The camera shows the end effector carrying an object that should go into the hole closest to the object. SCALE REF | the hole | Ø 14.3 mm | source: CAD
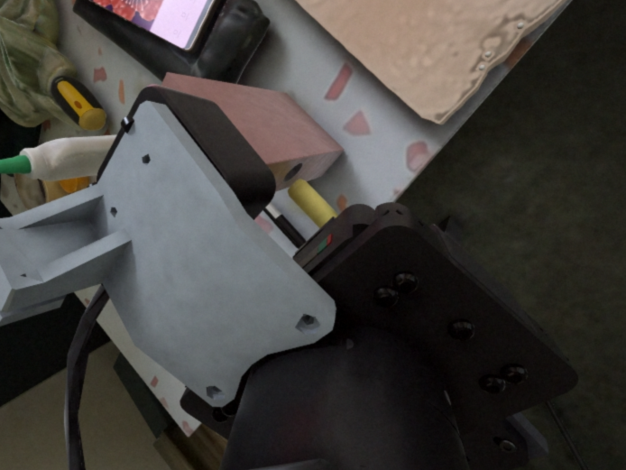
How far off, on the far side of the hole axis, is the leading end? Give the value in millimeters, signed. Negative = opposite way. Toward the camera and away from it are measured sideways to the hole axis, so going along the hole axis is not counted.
2.6
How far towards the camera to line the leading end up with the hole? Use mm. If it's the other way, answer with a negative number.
2.6
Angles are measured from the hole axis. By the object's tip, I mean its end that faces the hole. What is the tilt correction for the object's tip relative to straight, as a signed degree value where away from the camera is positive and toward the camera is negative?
+5°
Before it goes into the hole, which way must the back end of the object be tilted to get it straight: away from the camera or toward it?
The back end must be tilted 5° toward the camera.
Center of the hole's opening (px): (293, 172)
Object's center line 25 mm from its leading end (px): (324, 216)
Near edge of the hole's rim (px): (290, 169)
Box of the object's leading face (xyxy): [286, 177, 301, 192]
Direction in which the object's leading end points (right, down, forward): [-0.68, -0.72, 0.11]
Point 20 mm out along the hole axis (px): (317, 198)
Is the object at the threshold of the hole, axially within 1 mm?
No
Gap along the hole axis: 4.8 mm
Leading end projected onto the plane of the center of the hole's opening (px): (288, 179)
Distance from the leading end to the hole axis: 5.2 mm
